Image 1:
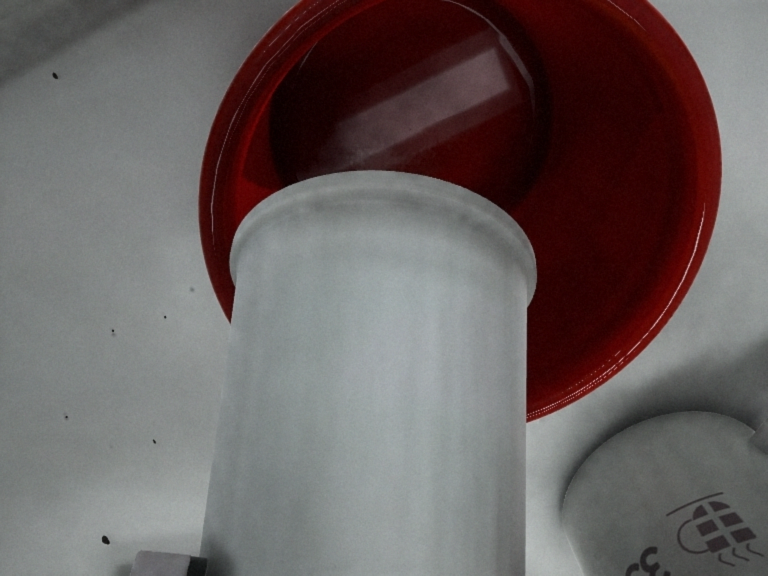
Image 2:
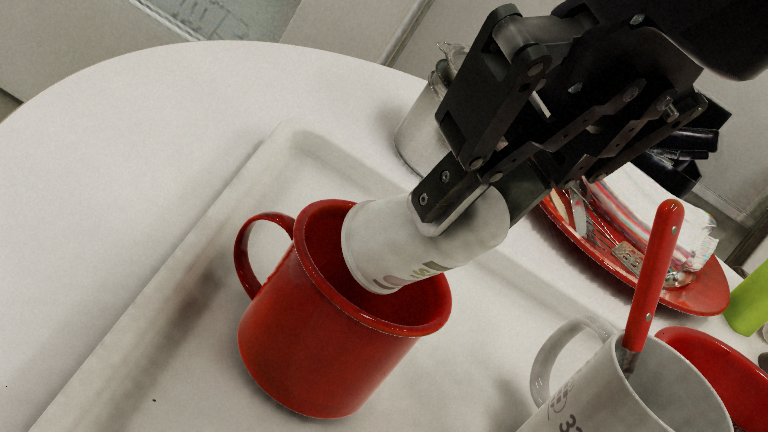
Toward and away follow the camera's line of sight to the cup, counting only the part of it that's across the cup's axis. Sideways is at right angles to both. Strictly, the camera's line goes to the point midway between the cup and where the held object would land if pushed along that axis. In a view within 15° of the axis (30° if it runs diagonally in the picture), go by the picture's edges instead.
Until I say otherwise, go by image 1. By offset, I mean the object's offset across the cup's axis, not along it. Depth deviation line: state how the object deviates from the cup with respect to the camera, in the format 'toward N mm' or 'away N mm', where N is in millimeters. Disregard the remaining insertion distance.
toward 6 mm
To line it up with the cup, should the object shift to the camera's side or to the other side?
the other side
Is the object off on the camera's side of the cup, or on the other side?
the camera's side
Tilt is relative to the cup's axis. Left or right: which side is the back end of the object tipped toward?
Left
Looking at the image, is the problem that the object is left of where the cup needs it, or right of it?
It's left of it.
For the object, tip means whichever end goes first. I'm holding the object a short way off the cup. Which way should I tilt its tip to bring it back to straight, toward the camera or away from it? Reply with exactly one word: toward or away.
away
